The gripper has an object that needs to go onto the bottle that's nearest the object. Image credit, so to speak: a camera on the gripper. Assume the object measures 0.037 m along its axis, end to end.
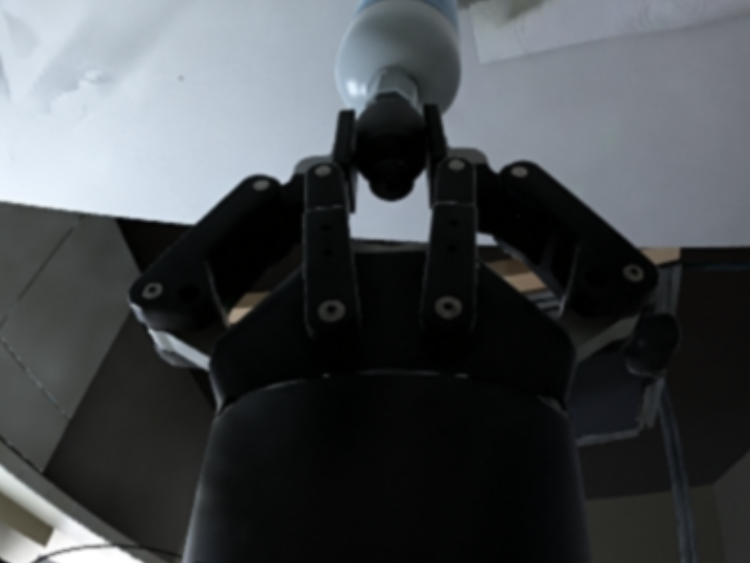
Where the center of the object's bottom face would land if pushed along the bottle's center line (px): (395, 101)
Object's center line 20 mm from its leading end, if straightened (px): (384, 157)

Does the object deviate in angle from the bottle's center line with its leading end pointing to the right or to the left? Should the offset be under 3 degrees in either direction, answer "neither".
Left

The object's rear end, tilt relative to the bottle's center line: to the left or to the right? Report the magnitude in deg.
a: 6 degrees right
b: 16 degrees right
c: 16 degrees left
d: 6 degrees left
a

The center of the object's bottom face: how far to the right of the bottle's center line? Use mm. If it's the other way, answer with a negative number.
1
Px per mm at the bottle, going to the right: 2.3
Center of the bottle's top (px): (390, 110)

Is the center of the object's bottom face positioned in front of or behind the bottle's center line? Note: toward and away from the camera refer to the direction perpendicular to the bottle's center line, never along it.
In front

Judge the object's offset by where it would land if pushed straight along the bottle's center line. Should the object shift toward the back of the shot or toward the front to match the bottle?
Toward the back
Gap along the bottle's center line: 23 mm
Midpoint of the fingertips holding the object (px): (390, 128)
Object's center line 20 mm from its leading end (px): (390, 158)
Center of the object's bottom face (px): (390, 128)
